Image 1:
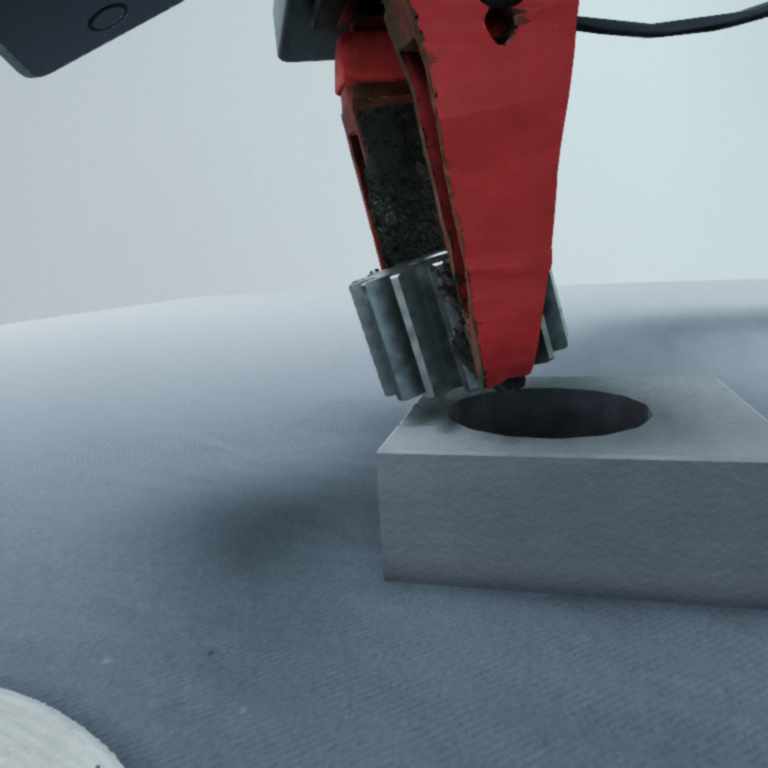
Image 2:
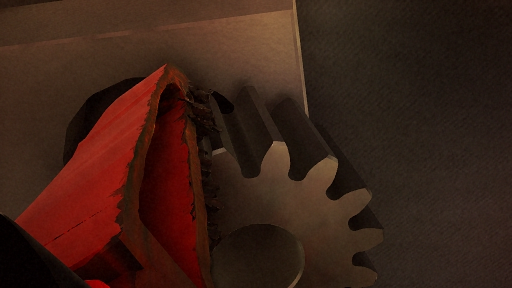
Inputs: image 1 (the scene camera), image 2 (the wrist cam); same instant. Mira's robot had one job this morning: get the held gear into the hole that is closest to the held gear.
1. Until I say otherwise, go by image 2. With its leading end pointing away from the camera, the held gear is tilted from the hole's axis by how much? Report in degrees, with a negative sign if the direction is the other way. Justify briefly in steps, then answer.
Leading end at [232, 188]
20 mm back along its center line: [250, 246]
If it were straight, that would be at [223, 259]
The difference has a component of 15.0 px toward the camera
At about 4.59 px/mm, that's 15.0 / 4.59 = 3.3 mm
Its back end leans asin(3.3 / 20) = 9° that way, so its leading end points away from the camera
=> 9
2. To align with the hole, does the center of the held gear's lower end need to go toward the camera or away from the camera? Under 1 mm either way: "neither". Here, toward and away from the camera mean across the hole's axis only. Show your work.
Image 2: leading end at [232, 188], hole at [165, 169]
Image 1: leading end at [474, 364], hole at [545, 409]
Let g be the gap along the axis, d the offset away from image 2's camera, and s the offset to the right in image 2
s ≈ 14.1 mm
In image 2 it looks -0.1 mm out along the axis: 0.58 g + 0.81 d - 0.08 s = -0.1
In image 1 it looks 9.9 mm out along the axis: 0.97 g + 0.23 d + 0.09 s = 9.9
Solving: g = 10.4 mm, d = -6.1 mm
=> away
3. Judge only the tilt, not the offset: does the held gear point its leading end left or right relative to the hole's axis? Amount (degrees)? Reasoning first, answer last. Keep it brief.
Leading end at [232, 188]
20 mm back along its center line: [250, 246]
If it were straight, that would be at [223, 259]
The difference has a component of 23.2 px right
At about 6.03 px/mm, that's 23.2 / 6.03 = 3.8 mm
Its back end leans asin(3.8 / 20) = 11° that way, so its leading end points left
=> left, 11 degrees
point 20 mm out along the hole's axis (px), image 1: [545, 319]
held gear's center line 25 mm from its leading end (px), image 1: [442, 255]
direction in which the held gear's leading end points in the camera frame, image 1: [0.30, 0.93, 0.22]
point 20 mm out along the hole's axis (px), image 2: [147, 230]
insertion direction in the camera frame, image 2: [0.04, -0.53, 0.85]
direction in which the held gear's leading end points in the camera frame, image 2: [-0.18, -0.41, 0.89]
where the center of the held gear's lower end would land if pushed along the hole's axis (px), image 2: [236, 159]
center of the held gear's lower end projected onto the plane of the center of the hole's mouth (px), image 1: [475, 409]
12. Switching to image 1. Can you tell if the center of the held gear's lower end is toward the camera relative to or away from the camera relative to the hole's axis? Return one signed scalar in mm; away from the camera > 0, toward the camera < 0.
0.1
